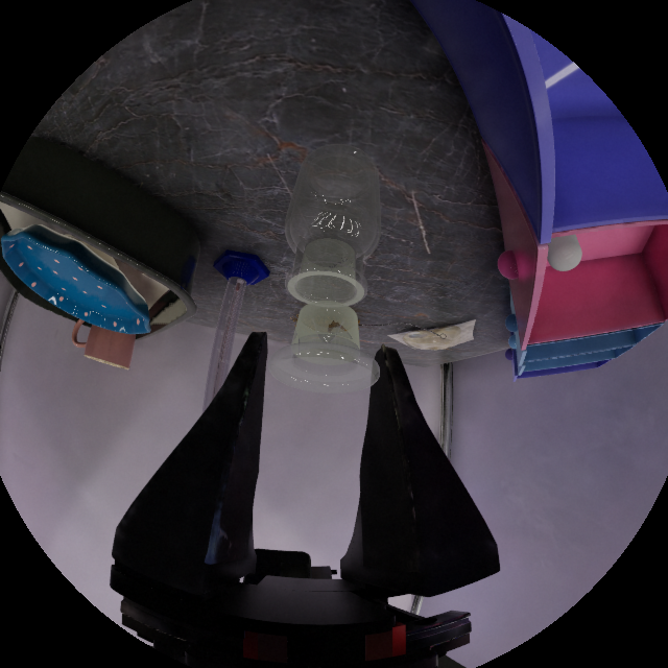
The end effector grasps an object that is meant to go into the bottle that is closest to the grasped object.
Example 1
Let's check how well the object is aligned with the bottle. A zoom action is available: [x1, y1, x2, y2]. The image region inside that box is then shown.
[220, 210, 420, 410]
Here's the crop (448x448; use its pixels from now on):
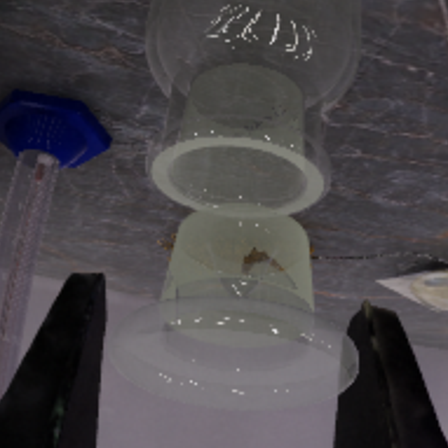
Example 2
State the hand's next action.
Tilt the object's rear end 12 degrees away from the viewer, pivoting on its leading end. Move the object 2.1 mm to the left and 2.8 mm away from the viewer. Then slide it straight in.
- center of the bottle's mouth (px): (236, 182)
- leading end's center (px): (242, 242)
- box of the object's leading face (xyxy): [177, 202, 309, 276]
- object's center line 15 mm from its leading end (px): (235, 322)
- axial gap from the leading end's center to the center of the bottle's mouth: 12.9 mm
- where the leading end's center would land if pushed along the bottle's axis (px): (249, 176)
